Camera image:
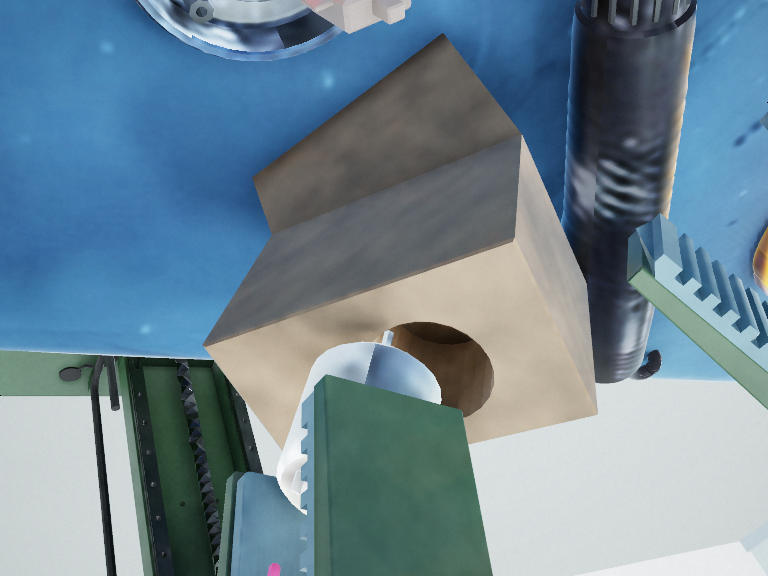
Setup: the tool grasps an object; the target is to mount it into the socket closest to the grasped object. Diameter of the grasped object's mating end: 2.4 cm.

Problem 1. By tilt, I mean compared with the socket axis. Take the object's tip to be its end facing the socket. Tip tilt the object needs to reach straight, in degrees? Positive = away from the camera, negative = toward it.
+8°
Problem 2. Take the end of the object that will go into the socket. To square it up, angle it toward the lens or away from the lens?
Away from the lens
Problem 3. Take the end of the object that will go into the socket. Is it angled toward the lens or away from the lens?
Toward the lens
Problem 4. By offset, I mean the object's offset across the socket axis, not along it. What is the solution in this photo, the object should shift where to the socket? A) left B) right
B
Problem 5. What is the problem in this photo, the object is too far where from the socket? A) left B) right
A
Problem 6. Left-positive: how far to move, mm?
-9.5 mm
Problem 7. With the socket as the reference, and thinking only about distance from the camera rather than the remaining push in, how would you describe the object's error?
Closer to the camera than the target
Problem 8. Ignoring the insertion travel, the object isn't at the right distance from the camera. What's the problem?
It's too close to the camera.
